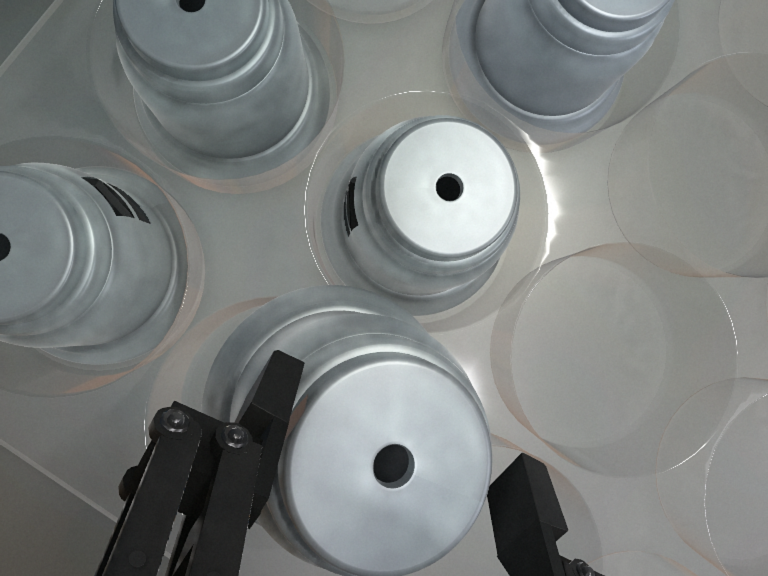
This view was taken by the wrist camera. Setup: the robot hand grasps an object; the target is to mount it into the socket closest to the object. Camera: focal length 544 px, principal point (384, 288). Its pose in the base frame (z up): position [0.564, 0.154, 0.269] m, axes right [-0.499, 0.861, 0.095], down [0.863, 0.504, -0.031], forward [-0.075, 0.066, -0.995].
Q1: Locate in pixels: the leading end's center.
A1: (332, 409)
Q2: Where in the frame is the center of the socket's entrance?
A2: (276, 422)
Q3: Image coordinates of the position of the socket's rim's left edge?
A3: (144, 424)
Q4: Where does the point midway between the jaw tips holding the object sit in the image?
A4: (402, 435)
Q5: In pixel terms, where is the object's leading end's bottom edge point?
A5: (332, 537)
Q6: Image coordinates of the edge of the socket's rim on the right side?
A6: (402, 419)
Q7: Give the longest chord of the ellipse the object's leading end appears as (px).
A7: 256 px
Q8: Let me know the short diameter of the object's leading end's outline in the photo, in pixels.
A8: 243 px
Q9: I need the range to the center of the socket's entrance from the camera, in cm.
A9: 22.9 cm
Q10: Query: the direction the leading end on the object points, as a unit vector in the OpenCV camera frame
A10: [-0.26, 0.06, 0.96]
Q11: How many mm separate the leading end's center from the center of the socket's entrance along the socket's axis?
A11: Unclear when looking along the axis: roughly 7 to 31 mm. A look from the side would settle it.
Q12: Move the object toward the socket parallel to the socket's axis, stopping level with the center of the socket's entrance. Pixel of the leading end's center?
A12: (332, 400)
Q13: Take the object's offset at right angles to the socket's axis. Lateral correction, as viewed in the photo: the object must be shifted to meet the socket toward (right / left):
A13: Left
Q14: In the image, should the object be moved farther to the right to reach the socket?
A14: No
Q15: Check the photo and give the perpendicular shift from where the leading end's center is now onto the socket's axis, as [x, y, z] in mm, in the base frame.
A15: [18.4, -15.1, 0.0]
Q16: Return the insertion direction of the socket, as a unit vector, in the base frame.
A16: [0.00, 0.00, -1.00]
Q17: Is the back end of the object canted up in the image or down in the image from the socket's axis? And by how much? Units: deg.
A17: Up, 2°
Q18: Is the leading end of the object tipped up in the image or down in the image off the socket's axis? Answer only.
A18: Down
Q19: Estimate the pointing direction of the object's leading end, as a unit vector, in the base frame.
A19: [0.11, -0.13, -0.99]
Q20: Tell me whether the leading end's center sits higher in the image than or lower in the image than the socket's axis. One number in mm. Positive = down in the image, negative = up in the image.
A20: -8
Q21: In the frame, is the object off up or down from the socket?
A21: up
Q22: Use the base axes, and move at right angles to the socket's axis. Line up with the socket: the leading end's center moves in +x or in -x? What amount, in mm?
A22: +x, 18 mm
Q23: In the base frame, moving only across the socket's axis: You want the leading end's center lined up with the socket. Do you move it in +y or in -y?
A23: -y
